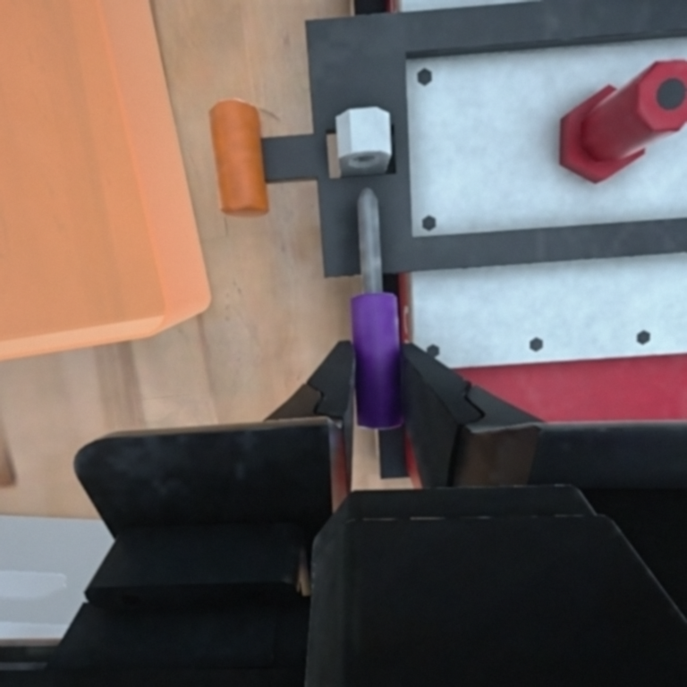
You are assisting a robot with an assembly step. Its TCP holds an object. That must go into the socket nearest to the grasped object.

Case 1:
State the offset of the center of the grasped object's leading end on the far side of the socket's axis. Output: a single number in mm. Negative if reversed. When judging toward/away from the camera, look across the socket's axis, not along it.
-1.6
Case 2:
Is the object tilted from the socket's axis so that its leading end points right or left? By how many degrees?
0°
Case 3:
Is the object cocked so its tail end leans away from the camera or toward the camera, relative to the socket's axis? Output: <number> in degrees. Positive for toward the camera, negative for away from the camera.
12
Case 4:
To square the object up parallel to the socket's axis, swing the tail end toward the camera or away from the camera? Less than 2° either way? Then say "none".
away
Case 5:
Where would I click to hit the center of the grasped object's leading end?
x=366, y=189
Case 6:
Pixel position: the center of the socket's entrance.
x=364, y=161
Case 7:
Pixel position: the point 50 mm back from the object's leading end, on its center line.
x=375, y=347
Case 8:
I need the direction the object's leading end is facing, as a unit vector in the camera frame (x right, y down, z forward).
[-0.05, -1.00, 0.05]
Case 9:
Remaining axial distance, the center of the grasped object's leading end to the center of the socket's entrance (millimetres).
8.9 mm
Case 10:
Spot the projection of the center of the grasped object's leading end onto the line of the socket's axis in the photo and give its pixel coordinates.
x=365, y=191
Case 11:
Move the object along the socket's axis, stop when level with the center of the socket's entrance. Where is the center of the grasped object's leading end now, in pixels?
x=365, y=159
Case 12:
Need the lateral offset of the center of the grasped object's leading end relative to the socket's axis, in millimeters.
1.7 mm
